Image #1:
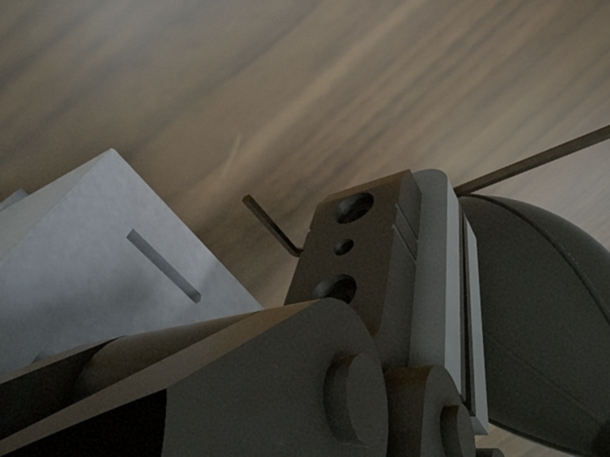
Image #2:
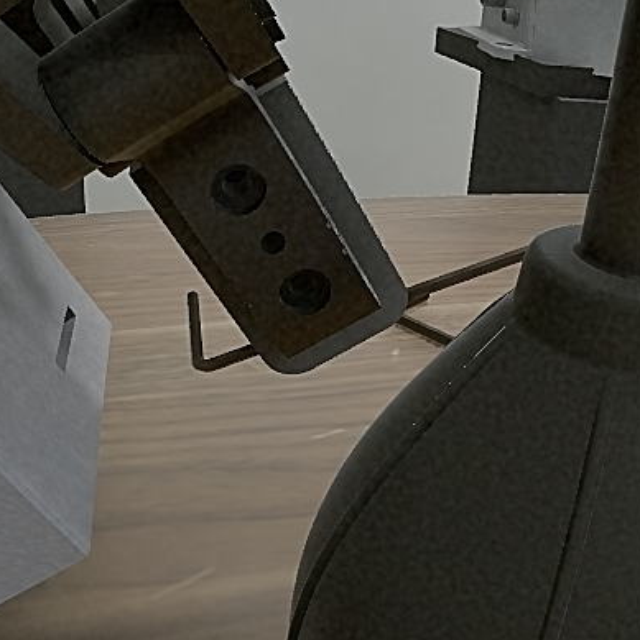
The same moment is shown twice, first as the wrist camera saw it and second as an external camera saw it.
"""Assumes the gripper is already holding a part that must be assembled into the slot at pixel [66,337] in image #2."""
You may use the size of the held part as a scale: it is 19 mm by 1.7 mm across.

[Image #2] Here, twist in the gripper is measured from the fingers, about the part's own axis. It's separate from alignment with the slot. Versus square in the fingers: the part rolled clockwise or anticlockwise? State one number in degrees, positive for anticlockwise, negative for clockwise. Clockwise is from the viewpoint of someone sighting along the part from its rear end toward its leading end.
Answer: 10

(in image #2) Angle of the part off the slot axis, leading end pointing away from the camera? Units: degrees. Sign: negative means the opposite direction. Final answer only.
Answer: -3

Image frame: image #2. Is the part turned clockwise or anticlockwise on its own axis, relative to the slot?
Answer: Anticlockwise

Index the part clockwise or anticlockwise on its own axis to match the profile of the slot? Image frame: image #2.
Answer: Clockwise

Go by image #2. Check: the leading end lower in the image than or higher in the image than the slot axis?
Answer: Lower

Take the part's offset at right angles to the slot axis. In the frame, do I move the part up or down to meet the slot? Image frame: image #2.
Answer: up
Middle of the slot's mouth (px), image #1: (166,268)
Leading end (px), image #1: (268,232)
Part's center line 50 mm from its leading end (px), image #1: (554,109)
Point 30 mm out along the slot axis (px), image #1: (295,229)
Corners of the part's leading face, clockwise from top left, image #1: (238,198), (295,255), (295,261), (238,205)
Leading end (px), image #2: (187,334)
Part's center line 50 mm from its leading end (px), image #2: (491,225)
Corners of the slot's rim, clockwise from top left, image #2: (67,305), (76,315), (64,374), (54,362)
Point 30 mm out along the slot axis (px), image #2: (221,239)
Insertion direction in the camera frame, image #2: [-0.86, 0.49, 0.15]
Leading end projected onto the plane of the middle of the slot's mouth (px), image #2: (96,390)
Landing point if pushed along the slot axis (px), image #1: (202,253)
